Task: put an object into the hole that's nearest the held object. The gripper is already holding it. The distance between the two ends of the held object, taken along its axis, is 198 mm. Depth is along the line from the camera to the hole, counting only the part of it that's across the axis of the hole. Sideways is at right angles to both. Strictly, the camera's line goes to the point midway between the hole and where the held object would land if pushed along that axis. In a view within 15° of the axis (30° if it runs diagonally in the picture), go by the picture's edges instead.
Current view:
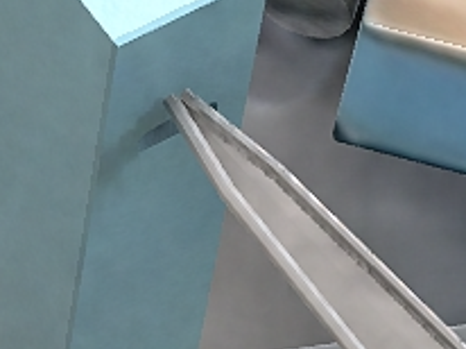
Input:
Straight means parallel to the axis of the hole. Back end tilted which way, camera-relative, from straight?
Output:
Toward the camera.
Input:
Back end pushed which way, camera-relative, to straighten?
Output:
Away from the camera.
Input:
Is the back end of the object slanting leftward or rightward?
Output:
It slants rightward.
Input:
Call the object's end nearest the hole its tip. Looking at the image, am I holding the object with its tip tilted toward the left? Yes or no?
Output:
Yes
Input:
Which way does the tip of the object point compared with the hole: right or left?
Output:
Left
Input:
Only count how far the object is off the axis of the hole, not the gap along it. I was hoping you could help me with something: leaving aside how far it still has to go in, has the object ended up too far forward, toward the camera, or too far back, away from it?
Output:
forward
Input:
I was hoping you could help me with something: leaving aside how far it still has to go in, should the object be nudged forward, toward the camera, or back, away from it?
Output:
back
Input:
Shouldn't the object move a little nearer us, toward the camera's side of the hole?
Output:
No
